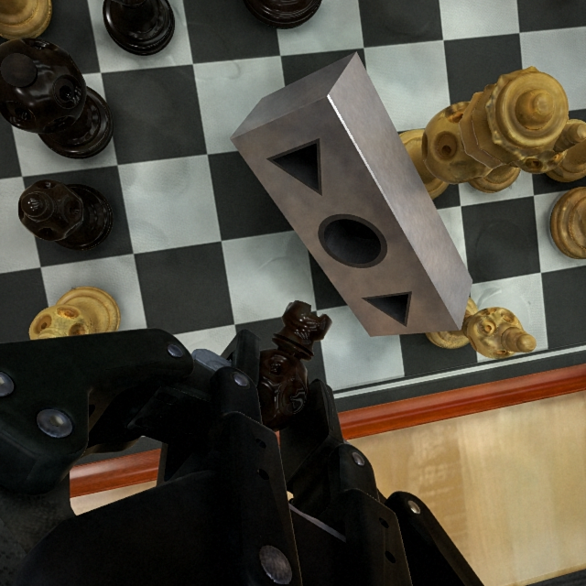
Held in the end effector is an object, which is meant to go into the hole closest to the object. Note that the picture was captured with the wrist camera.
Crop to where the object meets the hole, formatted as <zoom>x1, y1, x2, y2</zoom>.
<zoom>180, 200, 510, 530</zoom>
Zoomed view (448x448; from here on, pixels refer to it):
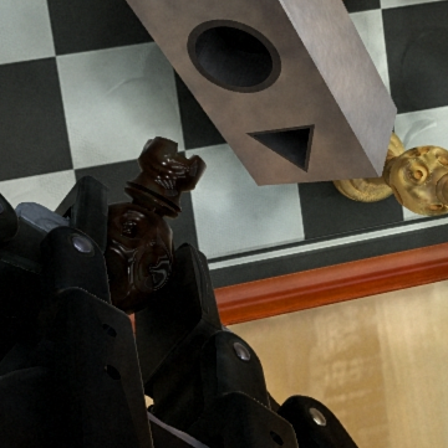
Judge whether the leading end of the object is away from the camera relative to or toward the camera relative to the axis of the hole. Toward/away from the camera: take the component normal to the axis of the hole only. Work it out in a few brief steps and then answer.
Leading end at (178, 151), hole at (232, 57)
Gap along the axis ≈ 32.2 mm
Pushed straight in, it lands at (218, 65)
Its miss has a component of 13.1 px away from the camera
Scale that way ≈ 2.47 px/mm
Offset = 13.1 / 2.47 = 5.3 mm
Final answer: Away
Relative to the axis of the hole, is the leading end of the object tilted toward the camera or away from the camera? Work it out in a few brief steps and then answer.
If it were straight, the object would be seen about 55° from end-on
It's seen about 75° from end-on
Its tail end leans 75 - 55 = 20° away from the camera, so its leading end points toward the camera
Final answer: Toward
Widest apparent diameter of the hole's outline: 81 px
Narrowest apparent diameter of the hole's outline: 55 px
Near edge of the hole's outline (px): (245, 31)
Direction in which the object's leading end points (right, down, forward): [0.45, -0.85, 0.28]
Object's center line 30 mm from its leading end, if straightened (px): (132, 249)
